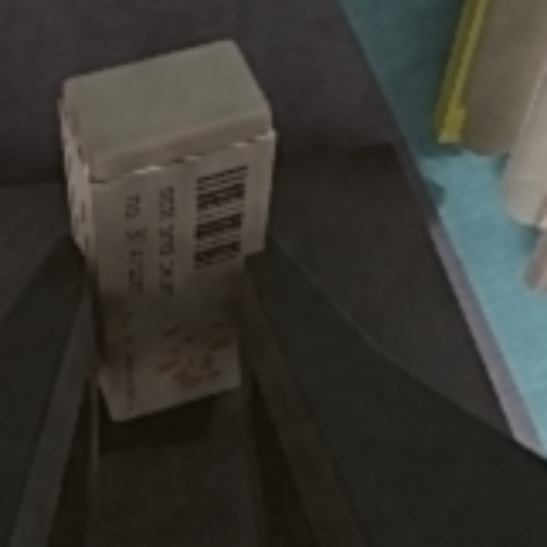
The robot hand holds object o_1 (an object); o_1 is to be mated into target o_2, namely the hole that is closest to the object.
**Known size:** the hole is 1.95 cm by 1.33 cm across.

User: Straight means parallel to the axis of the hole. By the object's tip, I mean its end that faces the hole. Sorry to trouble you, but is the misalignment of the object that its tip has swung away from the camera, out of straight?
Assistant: Yes
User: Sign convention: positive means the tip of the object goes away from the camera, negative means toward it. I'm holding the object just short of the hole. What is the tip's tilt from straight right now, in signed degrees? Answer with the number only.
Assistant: 2
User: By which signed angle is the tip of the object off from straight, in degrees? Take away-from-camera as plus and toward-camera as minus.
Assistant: +2°
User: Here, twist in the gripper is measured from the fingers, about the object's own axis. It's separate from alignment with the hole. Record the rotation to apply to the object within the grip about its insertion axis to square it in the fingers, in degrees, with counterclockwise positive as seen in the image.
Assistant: -17°
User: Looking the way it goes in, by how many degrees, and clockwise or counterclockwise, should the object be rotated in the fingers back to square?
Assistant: It should be rotated 17° clockwise back to square.
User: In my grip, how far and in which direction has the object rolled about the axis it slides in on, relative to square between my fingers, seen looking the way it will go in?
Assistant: 17° counterclockwise
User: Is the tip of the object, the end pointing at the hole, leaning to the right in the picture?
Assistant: Yes
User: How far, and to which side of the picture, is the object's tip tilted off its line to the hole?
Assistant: 3° to the right
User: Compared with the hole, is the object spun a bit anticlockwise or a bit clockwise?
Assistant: anticlockwise
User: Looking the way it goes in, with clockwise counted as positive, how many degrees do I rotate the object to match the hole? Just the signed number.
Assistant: +8
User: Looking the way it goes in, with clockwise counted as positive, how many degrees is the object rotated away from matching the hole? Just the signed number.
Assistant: -8
